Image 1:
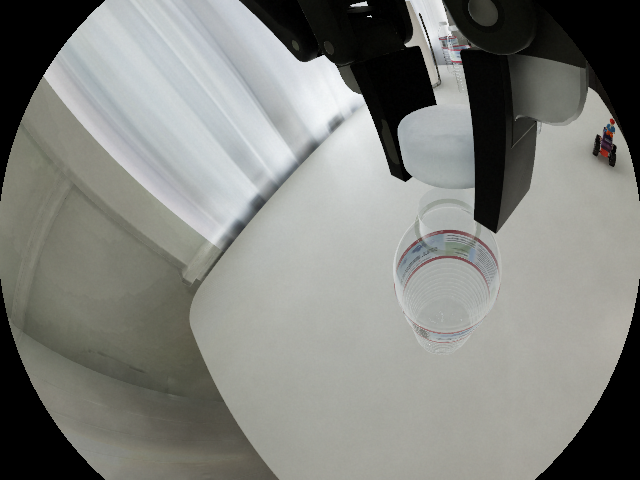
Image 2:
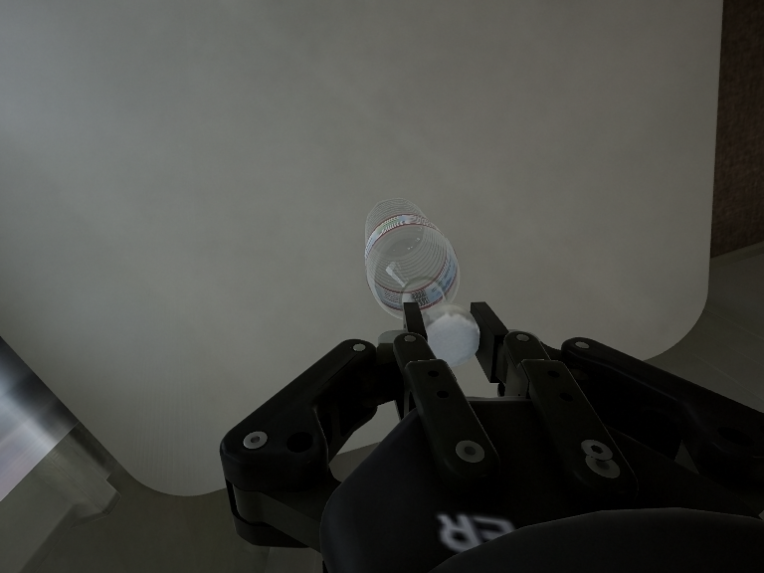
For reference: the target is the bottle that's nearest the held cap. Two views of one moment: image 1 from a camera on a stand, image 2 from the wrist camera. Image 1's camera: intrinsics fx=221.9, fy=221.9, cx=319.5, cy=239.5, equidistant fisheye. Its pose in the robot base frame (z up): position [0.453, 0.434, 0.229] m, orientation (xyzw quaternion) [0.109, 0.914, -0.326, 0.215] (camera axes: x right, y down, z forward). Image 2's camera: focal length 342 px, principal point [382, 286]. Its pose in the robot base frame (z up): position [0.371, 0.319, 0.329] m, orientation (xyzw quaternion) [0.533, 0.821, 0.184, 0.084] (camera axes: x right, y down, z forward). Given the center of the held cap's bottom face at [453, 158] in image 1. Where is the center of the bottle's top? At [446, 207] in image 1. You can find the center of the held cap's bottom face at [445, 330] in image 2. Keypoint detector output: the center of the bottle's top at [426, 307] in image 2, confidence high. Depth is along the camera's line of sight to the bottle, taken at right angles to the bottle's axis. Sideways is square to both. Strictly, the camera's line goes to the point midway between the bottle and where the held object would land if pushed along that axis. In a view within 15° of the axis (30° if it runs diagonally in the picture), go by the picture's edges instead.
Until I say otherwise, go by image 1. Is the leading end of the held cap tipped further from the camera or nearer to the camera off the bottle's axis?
nearer
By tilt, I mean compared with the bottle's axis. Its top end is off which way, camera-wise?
Away from the camera.
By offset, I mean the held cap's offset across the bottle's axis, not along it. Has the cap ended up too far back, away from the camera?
No
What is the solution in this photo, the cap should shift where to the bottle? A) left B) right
A
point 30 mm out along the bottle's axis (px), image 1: [437, 134]
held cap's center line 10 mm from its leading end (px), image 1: [449, 124]
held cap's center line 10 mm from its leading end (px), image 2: [449, 339]
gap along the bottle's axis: 24.0 mm
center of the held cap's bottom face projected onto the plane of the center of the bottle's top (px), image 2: [435, 307]
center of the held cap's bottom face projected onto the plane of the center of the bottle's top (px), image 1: [456, 214]
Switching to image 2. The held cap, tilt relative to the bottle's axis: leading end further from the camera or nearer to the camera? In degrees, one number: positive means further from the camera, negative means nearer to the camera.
6
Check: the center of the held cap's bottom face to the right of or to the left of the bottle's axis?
right
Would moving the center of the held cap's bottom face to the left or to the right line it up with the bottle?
left
